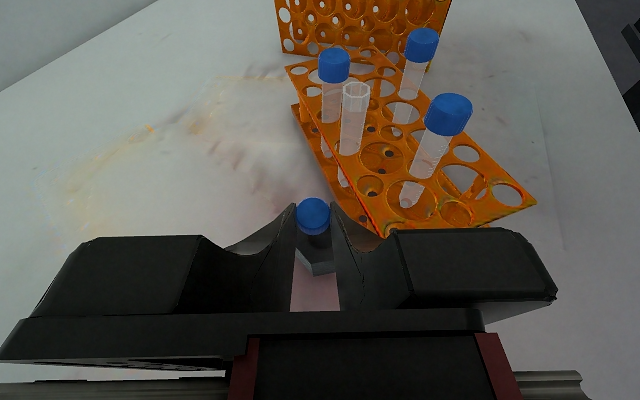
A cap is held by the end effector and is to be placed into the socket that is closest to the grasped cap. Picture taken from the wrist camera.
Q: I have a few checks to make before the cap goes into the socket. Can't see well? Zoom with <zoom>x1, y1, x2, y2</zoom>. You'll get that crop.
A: <zoom>270, 180, 370, 280</zoom>
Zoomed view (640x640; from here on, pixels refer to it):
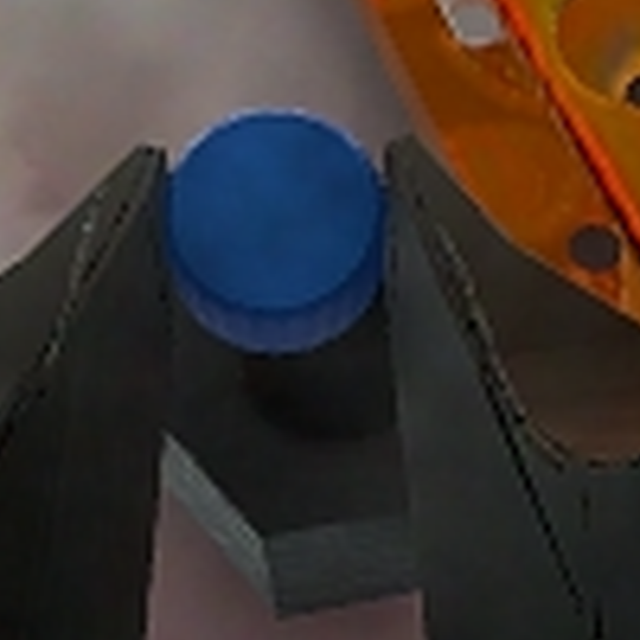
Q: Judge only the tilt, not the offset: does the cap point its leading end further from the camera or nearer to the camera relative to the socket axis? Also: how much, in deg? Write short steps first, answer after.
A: If it were straight, the cap would be seen about 29° from end-on
It's seen about 16° from end-on
Its rear end leans 29 - 16 = 13° nearer to the camera, so its leading end points further from the camera
Answer: Further, 13°
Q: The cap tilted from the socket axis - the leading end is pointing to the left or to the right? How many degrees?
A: 0°
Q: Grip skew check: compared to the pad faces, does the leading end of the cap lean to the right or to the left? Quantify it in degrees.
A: 0°
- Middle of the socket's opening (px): [333, 350]
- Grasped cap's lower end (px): [278, 245]
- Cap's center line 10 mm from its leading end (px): [274, 216]
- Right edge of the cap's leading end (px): [385, 233]
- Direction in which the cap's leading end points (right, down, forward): [0.01, 0.34, 0.94]
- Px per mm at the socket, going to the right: 8.9
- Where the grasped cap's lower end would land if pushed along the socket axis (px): [293, 354]
